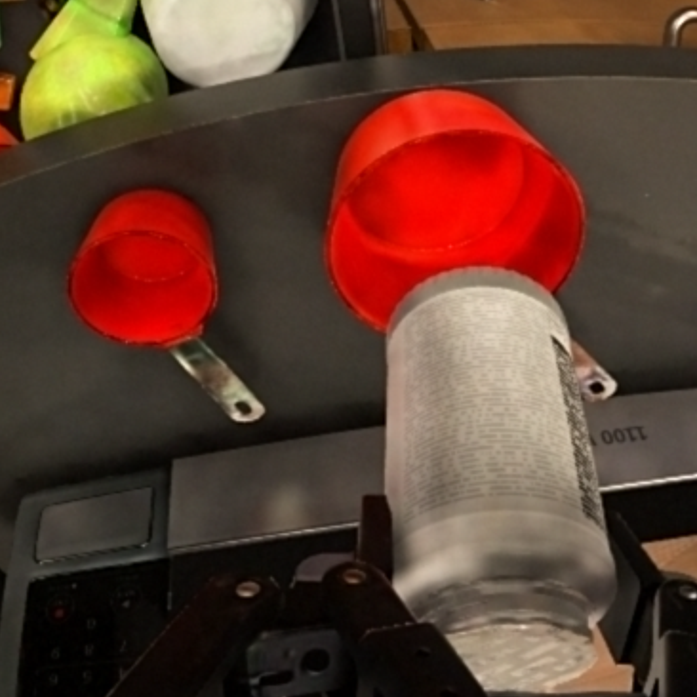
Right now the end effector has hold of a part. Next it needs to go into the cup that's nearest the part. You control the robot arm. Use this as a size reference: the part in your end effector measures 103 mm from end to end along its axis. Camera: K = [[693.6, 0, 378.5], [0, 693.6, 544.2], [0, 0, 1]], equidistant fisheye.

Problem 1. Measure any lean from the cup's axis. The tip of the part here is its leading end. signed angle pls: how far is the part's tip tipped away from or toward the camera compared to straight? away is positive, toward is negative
+4°
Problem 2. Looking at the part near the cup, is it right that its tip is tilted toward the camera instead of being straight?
No
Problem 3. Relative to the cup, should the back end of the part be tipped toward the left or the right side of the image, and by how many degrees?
Toward the right side, 7 degrees
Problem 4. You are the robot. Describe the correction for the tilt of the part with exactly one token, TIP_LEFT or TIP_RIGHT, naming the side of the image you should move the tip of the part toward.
TIP_LEFT
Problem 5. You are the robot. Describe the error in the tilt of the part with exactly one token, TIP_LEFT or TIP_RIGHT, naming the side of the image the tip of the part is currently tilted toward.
TIP_RIGHT
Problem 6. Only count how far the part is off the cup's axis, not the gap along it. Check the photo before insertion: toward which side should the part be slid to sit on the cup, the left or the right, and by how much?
The right, 2.8 mm
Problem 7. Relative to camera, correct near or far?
Far
